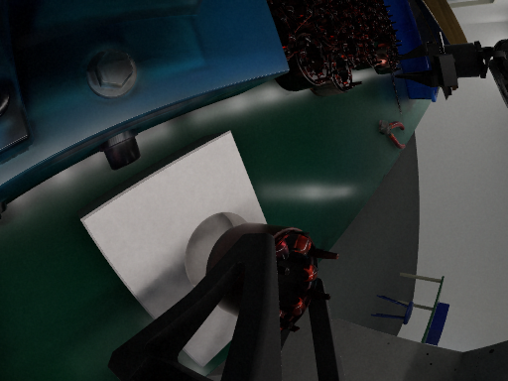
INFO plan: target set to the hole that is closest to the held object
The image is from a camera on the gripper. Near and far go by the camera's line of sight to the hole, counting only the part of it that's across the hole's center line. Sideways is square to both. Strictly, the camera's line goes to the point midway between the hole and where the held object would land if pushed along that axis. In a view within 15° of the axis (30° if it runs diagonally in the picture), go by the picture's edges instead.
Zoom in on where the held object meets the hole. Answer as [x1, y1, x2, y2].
[100, 120, 350, 370]
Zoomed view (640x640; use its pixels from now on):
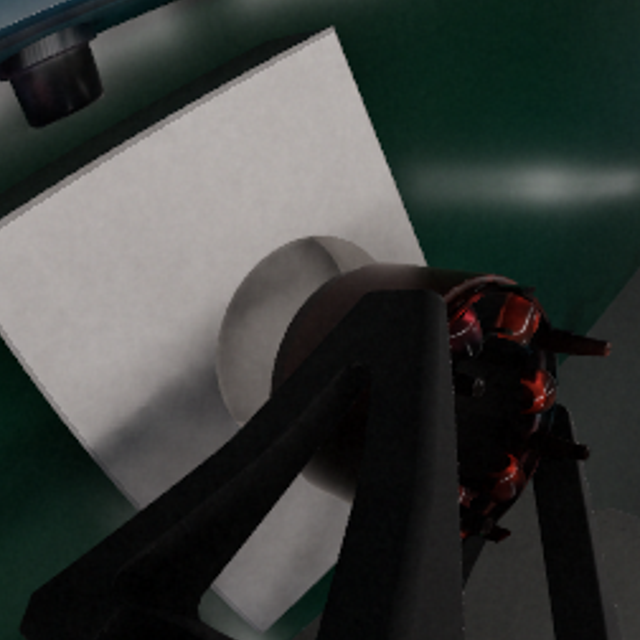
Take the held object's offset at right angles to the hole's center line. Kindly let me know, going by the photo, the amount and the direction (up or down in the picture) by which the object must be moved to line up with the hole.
Up, 2.8 mm
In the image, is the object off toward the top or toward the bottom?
Bottom
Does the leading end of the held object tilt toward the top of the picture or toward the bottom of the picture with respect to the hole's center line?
Down
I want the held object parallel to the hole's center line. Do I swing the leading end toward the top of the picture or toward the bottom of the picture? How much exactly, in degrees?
Up, 4 degrees
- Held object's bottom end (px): [360, 378]
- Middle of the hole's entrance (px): [314, 345]
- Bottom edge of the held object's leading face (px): [324, 482]
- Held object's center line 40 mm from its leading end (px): [528, 423]
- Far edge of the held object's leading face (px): [425, 402]
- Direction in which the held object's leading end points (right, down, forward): [-0.73, 0.00, 0.68]
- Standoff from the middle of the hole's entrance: 17.3 mm
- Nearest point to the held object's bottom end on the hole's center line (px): [365, 365]
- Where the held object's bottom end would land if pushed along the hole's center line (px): [310, 357]
